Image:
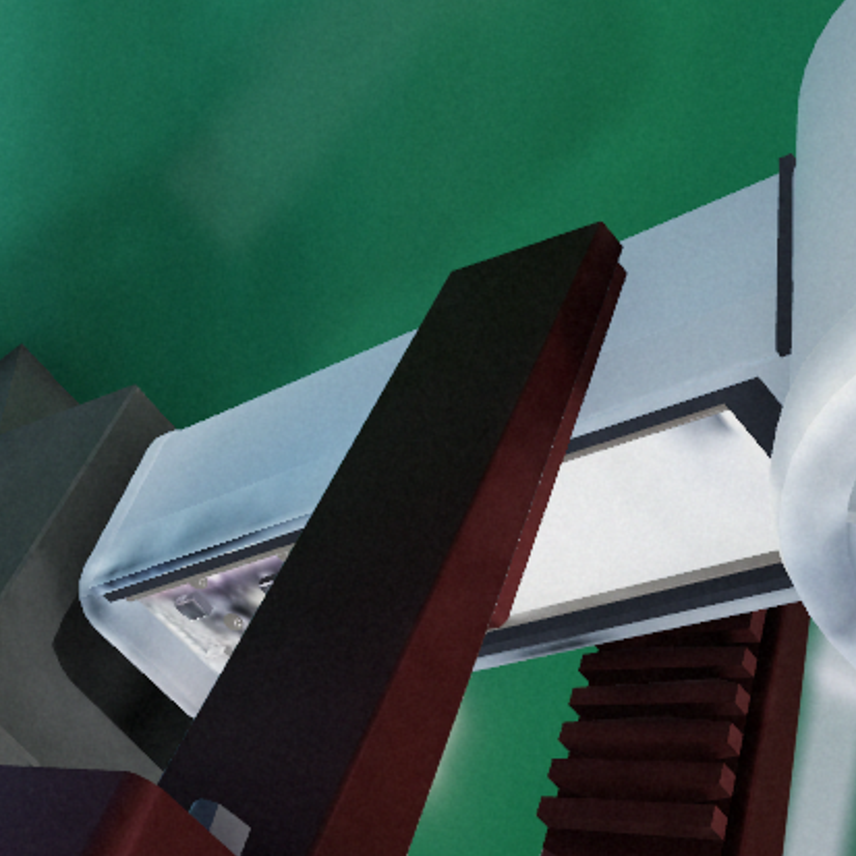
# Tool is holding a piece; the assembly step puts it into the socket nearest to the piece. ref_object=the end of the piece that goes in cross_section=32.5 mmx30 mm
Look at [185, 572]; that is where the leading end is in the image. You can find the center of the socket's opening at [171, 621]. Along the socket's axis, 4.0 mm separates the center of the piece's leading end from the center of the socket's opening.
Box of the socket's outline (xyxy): [42, 461, 279, 797]
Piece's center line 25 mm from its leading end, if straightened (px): [308, 545]
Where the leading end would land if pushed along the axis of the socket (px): [167, 576]
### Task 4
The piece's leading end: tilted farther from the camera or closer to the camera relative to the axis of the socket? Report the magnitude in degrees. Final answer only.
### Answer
1 deg closer
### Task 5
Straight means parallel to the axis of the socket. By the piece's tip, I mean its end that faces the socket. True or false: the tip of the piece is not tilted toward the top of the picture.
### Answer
True
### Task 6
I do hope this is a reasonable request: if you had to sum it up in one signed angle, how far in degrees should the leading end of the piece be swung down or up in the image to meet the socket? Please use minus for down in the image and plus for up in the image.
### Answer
+4°
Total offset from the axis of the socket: 0.0061 m
